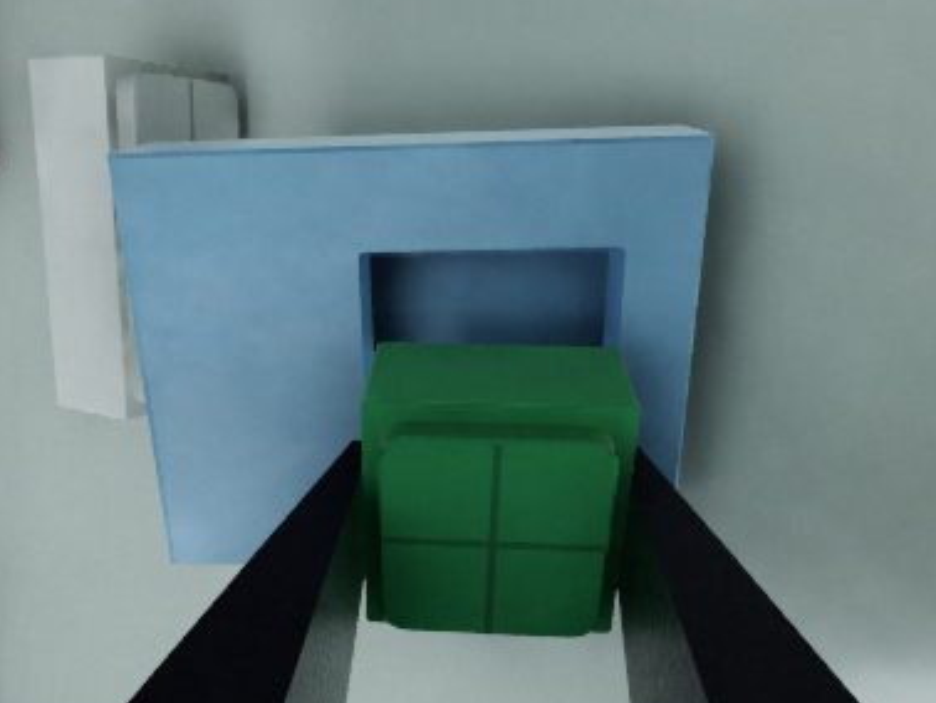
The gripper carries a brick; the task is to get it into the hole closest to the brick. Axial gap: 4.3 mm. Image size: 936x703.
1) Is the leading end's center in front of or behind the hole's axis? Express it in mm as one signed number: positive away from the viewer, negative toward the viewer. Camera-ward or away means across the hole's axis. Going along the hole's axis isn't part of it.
9.5
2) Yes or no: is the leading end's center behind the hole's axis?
Yes
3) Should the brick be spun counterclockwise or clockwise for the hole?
Counterclockwise
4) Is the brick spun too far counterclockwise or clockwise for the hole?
Clockwise
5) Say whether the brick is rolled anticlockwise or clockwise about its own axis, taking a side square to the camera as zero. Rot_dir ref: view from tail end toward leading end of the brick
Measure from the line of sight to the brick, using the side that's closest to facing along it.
Clockwise
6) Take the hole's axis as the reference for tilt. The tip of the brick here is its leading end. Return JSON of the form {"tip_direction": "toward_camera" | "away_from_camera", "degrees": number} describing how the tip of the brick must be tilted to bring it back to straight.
{"tip_direction": "away_from_camera", "degrees": 4}
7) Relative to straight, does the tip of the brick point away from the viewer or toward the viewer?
toward
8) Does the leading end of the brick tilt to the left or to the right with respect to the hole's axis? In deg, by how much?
Right, 1°
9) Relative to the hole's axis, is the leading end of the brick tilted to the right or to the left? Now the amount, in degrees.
Right, 1°
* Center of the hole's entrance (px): [489, 377]
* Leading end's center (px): [491, 453]
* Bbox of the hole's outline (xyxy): [357, 246, 626, 491]
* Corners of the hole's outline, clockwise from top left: [357, 252], [626, 246], [608, 491], [369, 491]
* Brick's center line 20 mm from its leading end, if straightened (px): [495, 517]
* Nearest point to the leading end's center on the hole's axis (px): [489, 387]
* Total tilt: 4°
